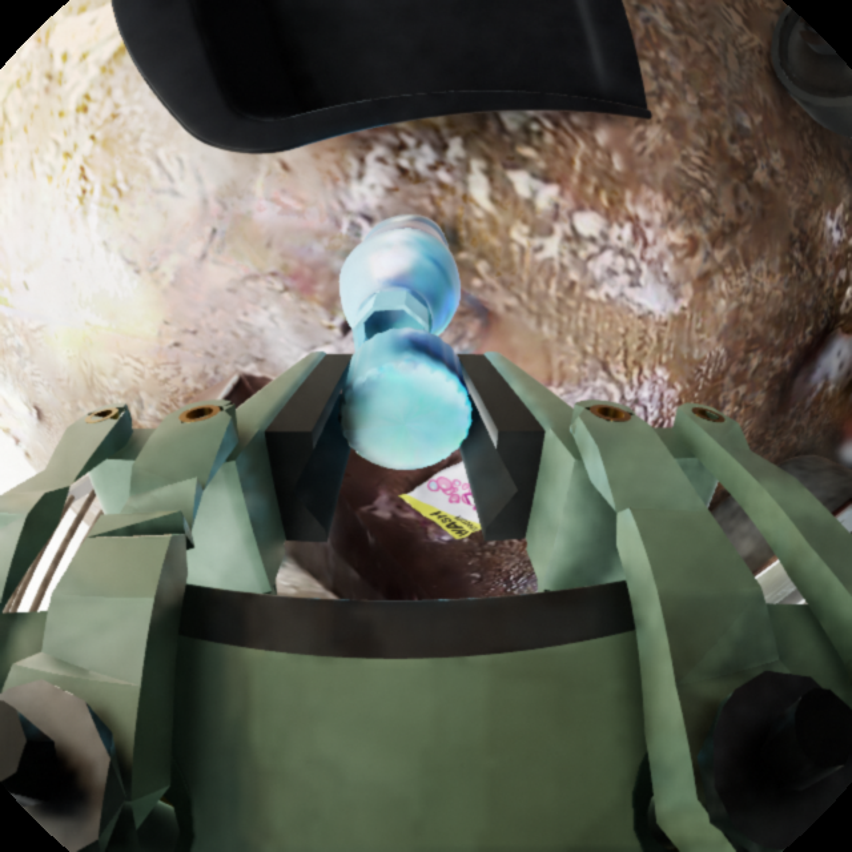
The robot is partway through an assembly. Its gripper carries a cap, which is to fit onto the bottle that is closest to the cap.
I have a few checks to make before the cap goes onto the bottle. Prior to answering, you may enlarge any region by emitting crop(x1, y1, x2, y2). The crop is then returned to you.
crop(320, 290, 510, 480)
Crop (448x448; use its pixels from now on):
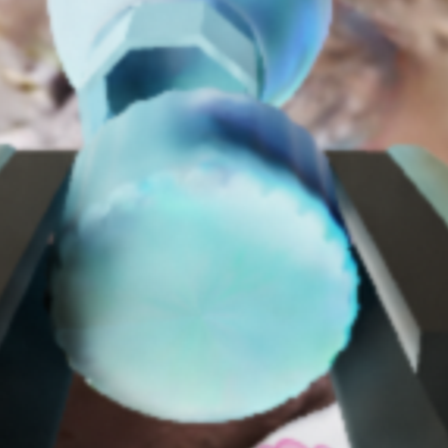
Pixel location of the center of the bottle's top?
[169, 120]
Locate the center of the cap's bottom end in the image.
[202, 212]
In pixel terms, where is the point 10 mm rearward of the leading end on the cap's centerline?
[202, 260]
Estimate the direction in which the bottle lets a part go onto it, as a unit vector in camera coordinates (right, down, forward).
[-0.02, -0.60, 0.80]
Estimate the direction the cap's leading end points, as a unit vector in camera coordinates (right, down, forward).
[-0.05, -0.60, 0.80]
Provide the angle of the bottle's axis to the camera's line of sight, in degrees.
24.5
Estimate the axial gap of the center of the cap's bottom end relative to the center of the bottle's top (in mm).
25.3
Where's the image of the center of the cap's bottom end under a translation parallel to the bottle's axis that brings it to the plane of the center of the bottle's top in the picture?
[206, 121]
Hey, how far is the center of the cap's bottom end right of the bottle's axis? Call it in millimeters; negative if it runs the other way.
5.1
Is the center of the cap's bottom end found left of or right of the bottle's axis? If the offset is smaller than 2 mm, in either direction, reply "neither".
Right
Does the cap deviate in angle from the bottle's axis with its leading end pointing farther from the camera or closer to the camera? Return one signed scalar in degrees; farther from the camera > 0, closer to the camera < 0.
0.0
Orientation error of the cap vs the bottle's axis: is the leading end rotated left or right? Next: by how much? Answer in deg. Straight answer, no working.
1.3° left
